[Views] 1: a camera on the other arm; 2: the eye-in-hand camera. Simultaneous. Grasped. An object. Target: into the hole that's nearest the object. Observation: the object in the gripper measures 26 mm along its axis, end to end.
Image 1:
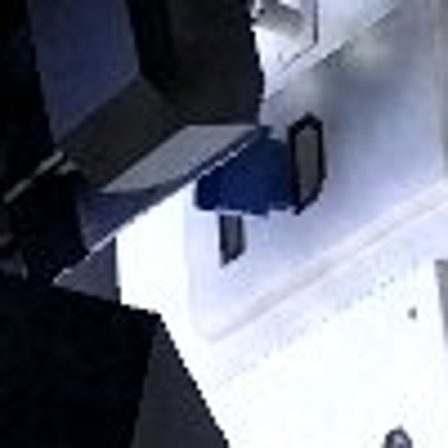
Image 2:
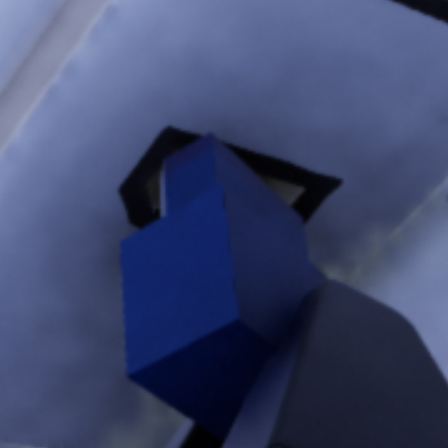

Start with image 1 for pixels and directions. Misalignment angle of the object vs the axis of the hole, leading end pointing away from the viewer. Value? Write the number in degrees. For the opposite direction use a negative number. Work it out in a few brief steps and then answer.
Leading end at (283, 177)
20 mm back along its center line: (226, 165)
If it were straight, that would be at (225, 156)
The difference has a component of 3.2 px toward the viewer
At about 2.05 px/mm, that's 3.2 / 2.05 = 1.6 mm
Its tail end leans asin(1.6 / 20) = 5° that way, so its leading end points away from the viewer
Final answer: 5
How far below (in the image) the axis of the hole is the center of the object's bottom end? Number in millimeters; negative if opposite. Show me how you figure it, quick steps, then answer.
Leading end at (283, 177), hole at (306, 160)
Gap along the axis ≈ 4.6 mm
Pushed straight in, it lands at (296, 181)
Its miss has a component of 23.2 px toward the bottom of the picture
Scale that way ≈ 4.09 px/mm
Offset = 23.2 / 4.09 = 5.7 mm
Final answer: 5.7
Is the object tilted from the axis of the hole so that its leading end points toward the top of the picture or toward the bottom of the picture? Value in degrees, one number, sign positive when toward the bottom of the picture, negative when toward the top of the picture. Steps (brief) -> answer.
Leading end at (283, 177)
20 mm back along its center line: (226, 165)
If it were straight, that would be at (225, 156)
The difference has a component of 8.6 px toward the bottom of the picture
At about 4.27 px/mm, that's 8.6 / 4.27 = 2.0 mm
Its tail end leans asin(2.0 / 20) = 6° that way, so its leading end points toward the top of the picture
Final answer: -6
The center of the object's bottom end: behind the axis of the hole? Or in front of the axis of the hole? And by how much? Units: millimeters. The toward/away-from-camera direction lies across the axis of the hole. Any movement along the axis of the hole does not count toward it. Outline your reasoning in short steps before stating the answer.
Image 1: leading end at (283, 177), hole at (306, 160)
Image 2: leading end at (227, 194), hole at (221, 198)
Let g be the gap along the axis, d the offset away from image 1's camera, and s the offset downward in image 1
s ≈ 5.7 mm
In image 1 it looks 5.0 mm out along the axis: 0.82 g + 0.58 d = 5.0
In image 2 it looks 0.7 mm across the axis (right is positive): 0.96 d - 0.27 s = 0.7
Solving: g = 4.4 mm, d = 2.3 mm
Final answer: 2.3 mm behind
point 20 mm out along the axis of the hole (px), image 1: (248, 139)
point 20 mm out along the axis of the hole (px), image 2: (260, 346)
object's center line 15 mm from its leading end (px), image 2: (240, 305)
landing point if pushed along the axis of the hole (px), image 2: (218, 162)
